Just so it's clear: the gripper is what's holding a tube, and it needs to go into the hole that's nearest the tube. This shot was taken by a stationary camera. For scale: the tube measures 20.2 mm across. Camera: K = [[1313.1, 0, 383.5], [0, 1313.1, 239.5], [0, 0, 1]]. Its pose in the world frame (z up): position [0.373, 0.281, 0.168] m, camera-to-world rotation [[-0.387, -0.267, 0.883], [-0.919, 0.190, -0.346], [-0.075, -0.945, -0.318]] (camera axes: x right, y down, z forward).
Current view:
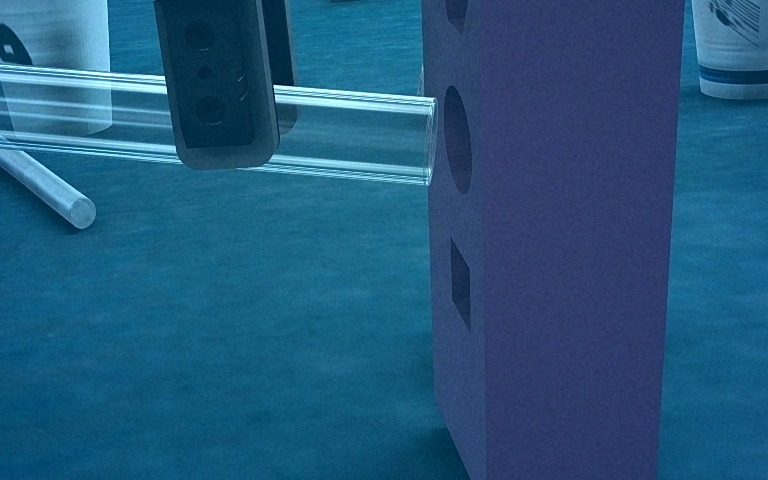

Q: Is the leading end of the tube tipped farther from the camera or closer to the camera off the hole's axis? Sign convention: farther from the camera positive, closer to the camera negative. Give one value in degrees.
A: -16
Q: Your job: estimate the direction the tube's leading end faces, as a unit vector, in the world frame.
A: [-0.49, -0.86, -0.13]
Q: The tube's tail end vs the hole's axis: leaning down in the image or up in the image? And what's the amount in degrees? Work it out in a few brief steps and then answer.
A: Leading end at (433, 142)
50 mm back along its center line: (217, 124)
If it were straight, that would be at (212, 169)
The difference has a component of 45.8 px up in the image
At about 4.46 px/mm, that's 45.8 / 4.46 = 10.3 mm
Its tail end leans asin(10.3 / 50) = 12° that way, so its leading end points down in the image
Answer: up, 12°
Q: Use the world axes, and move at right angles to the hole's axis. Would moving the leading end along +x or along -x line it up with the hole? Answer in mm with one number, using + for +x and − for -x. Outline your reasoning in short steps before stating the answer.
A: Move down in the image ≈ 0.3 mm, along [-0.25, 0.05, -0.97]
Move farther from the camera ≈ 0.5 mm, along [0.95, -0.19, -0.26]
x: 0.3 × -0.25 + 0.5 × 0.95 = 0.4 mm
Answer: 0.4
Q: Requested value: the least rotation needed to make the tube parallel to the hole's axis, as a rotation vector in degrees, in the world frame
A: [-7, 2, 18]
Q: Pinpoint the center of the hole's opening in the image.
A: (457, 140)
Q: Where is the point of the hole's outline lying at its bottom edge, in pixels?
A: (463, 195)
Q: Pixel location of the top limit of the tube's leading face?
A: (437, 97)
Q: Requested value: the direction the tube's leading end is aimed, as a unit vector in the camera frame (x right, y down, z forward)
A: [0.99, 0.09, -0.10]
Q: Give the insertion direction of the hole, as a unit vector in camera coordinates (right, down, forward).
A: [0.98, -0.13, 0.16]
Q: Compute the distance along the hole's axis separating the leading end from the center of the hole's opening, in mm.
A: 5.6 mm
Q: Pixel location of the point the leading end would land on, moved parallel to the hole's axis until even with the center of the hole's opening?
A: (457, 139)
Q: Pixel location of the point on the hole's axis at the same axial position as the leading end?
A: (433, 143)
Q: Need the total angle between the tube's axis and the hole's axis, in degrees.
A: 20°
